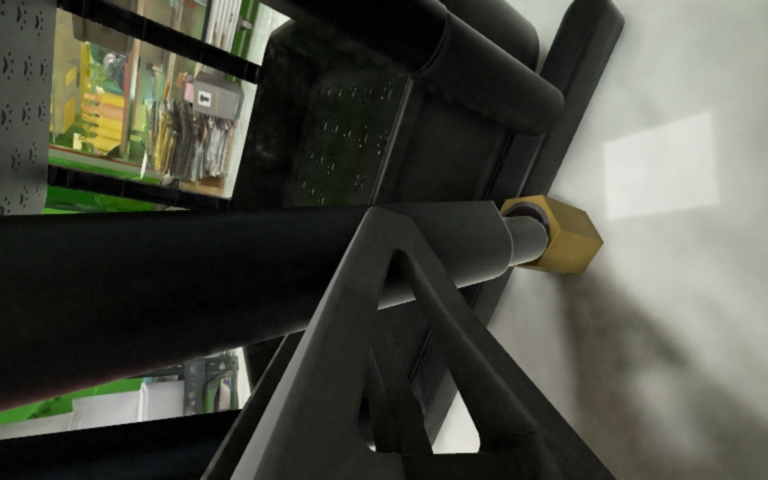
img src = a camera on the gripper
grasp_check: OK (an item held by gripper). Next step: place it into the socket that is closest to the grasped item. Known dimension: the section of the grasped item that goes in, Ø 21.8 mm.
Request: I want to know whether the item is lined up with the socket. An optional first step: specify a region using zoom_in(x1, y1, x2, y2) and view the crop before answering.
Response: zoom_in(390, 90, 610, 310)
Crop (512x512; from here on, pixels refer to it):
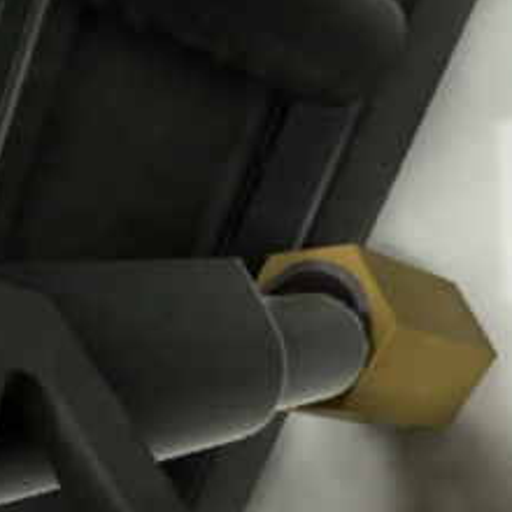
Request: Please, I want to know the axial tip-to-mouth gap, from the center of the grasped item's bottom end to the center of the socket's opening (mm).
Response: 8.8 mm
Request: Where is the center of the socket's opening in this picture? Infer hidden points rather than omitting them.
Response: (303, 327)
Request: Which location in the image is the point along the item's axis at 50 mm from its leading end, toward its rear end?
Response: (155, 372)
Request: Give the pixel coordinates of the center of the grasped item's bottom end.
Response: (316, 345)
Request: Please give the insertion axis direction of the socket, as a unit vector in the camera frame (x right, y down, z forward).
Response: [0.83, 0.15, 0.54]
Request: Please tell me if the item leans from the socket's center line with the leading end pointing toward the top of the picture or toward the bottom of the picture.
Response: Up
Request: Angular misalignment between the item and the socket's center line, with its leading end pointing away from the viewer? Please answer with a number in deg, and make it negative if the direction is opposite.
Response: 7
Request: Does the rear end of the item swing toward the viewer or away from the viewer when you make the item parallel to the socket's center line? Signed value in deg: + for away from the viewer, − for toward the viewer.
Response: 7
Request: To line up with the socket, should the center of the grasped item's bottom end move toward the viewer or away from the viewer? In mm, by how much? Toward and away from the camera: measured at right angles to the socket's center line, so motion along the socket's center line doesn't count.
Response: Away, 10.3 mm
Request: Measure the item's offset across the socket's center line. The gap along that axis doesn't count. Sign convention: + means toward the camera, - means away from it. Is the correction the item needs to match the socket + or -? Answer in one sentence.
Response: The correction is -.
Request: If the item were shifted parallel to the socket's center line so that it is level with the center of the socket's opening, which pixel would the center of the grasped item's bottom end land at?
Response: (340, 351)
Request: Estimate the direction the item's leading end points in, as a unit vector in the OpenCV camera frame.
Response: [0.79, -0.09, 0.60]
